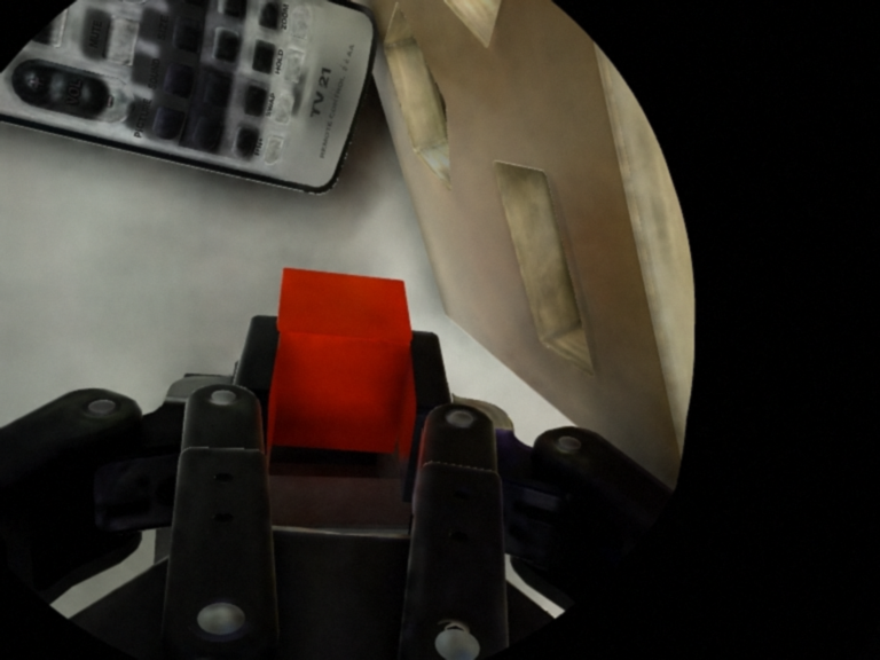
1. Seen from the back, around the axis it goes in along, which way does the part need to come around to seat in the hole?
Counterclockwise

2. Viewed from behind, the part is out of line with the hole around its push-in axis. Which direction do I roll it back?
Counterclockwise

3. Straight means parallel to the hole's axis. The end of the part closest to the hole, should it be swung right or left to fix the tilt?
It should be swung right.

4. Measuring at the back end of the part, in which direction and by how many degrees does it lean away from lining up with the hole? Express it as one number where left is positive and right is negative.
-1.6°

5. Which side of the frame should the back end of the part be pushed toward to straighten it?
Left

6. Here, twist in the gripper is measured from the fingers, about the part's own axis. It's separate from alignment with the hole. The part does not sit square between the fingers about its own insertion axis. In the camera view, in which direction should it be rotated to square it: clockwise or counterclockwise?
Clockwise

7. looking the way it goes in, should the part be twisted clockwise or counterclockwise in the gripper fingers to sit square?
clockwise

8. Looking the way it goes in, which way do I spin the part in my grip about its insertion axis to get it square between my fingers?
Clockwise

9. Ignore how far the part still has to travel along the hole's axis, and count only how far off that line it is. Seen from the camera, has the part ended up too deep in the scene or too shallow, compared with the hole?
Too deep

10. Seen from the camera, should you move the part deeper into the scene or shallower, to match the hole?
Shallower

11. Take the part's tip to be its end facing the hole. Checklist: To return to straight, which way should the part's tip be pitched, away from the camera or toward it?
The tip should be pitched 16.8° toward the camera.

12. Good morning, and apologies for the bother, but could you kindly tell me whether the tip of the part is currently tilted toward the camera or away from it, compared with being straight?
Away

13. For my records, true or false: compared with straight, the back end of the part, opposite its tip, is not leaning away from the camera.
True
